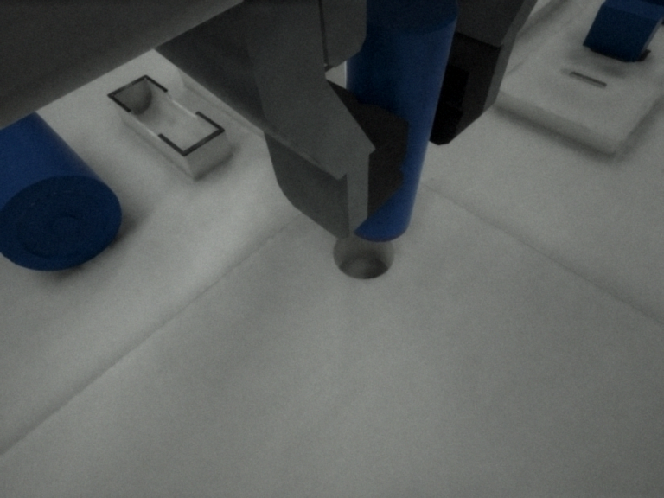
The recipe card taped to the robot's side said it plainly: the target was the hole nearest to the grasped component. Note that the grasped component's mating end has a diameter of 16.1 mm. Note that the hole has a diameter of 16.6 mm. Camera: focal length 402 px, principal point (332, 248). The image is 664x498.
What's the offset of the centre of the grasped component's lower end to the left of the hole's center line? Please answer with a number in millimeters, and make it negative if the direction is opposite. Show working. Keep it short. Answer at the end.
Lower end at (377, 216), hole at (363, 252)
Gap along the axis ≈ 14.8 mm
Pushed straight in, it lands at (375, 250)
Its miss has a component of 11.4 px to the right
Scale that way ≈ 3.63 px/mm
Offset = 11.4 / 3.63 = 3.1 mm
So: -3.1

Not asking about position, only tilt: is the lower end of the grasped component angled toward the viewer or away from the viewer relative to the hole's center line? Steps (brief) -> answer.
Lower end at (377, 216)
30 mm back along its center line: (389, 117)
If it were straight, that would be at (384, 113)
The difference has a component of 2.9 px toward the viewer
At about 3.45 px/mm, that's 2.9 / 3.45 = 0.8 mm
Its top leans asin(0.8 / 30) = 2° that way, so its lower end points away from the viewer
So: Away

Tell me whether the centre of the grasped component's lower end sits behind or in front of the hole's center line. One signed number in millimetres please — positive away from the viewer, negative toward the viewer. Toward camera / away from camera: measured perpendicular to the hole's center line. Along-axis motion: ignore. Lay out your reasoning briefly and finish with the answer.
Lower end at (377, 216), hole at (363, 252)
Gap along the axis ≈ 14.8 mm
Pushed straight in, it lands at (375, 250)
Its miss has a component of 2.6 px away from the viewer
Scale that way ≈ 2.99 px/mm
Offset = 2.6 / 2.99 = 0.9 mm
So: 0.9

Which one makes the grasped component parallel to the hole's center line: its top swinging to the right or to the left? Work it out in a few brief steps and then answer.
Lower end at (377, 216)
30 mm back along its center line: (389, 117)
If it were straight, that would be at (384, 113)
The difference has a component of 5.9 px to the right
At about 5.46 px/mm, that's 5.9 / 5.46 = 1.1 mm
Its top leans asin(1.1 / 30) = 2° that way, so its lower end points to the left
So: Left

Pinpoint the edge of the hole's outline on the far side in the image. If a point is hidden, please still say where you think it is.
(365, 228)

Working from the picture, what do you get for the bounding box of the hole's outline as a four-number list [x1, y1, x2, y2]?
[333, 228, 394, 278]

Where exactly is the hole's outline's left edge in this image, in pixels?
(333, 251)

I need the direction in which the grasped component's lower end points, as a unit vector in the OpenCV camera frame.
[0.02, 0.54, 0.84]

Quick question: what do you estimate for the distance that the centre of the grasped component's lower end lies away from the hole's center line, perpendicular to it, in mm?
3.3 mm
